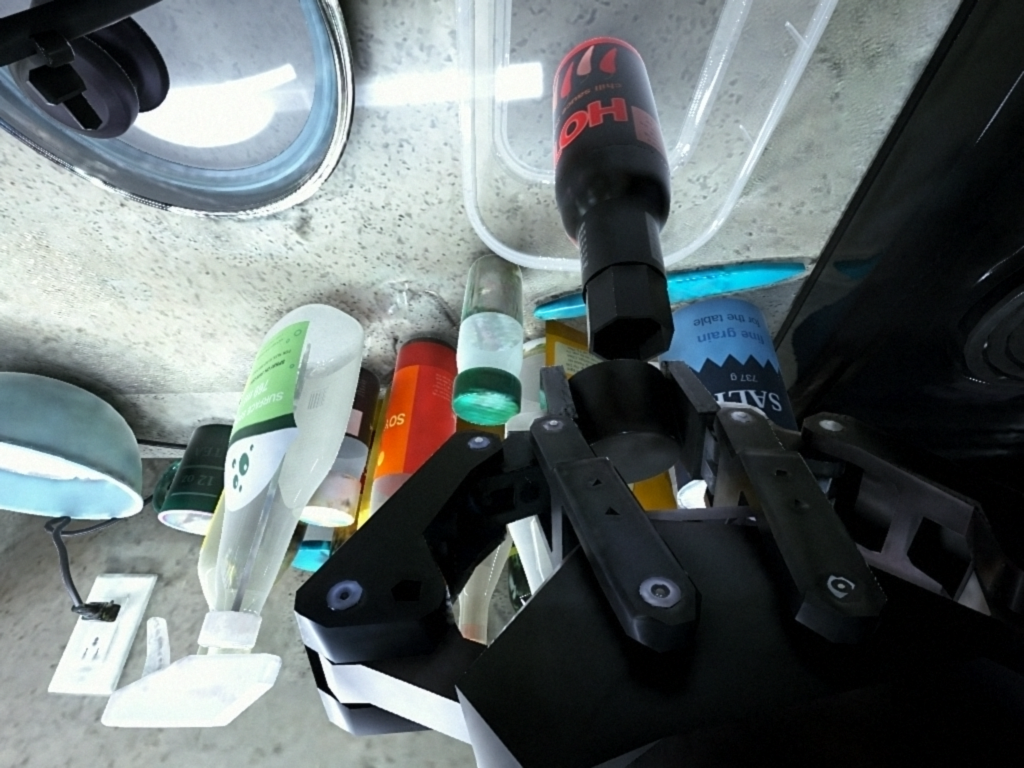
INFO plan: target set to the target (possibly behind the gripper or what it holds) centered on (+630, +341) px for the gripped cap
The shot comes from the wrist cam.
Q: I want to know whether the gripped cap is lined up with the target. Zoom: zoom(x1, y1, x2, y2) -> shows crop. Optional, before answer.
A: zoom(490, 230, 760, 500)
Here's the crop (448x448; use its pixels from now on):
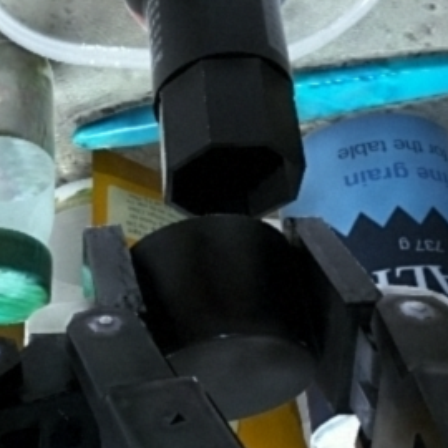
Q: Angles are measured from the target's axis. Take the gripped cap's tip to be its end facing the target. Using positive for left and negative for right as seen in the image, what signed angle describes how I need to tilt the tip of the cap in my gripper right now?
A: -5.2°
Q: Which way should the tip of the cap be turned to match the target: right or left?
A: Right
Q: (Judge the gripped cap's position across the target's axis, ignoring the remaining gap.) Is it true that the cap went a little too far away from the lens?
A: Yes
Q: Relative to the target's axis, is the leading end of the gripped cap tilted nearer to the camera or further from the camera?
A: further
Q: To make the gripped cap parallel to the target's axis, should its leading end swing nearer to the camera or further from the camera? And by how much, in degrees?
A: 4.2 degrees nearer
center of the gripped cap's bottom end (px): (201, 269)
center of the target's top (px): (232, 185)
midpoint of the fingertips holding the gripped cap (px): (198, 265)
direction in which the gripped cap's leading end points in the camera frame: [-0.04, -0.79, 0.61]
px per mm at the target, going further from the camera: 3.0
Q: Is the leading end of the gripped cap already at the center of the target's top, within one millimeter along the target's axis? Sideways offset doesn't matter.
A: no
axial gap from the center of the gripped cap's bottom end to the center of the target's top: 17.4 mm
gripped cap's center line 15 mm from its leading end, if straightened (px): (207, 338)
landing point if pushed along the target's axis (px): (195, 197)
